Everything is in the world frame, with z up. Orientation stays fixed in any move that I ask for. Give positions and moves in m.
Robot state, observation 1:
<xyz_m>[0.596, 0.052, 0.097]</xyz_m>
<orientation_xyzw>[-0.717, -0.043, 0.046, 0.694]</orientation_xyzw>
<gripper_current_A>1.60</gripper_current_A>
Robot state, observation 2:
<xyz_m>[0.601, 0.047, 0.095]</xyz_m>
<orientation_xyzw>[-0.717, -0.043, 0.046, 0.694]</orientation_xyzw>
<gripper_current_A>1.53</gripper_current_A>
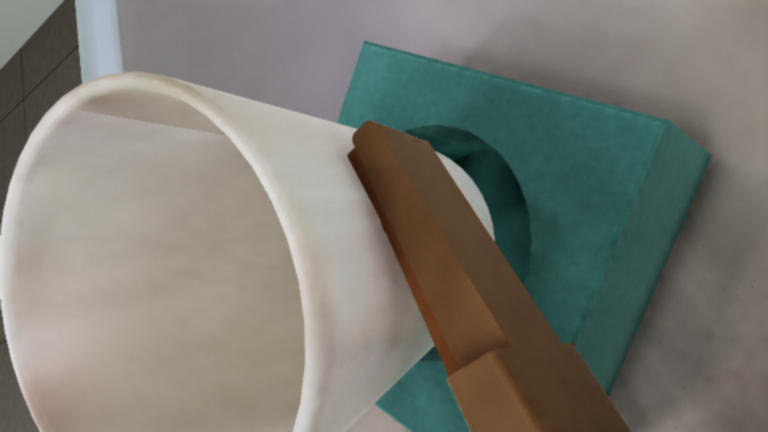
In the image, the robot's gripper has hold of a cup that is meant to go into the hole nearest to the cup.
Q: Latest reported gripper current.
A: 1.53 A
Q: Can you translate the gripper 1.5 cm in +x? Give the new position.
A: [0.616, 0.047, 0.095]
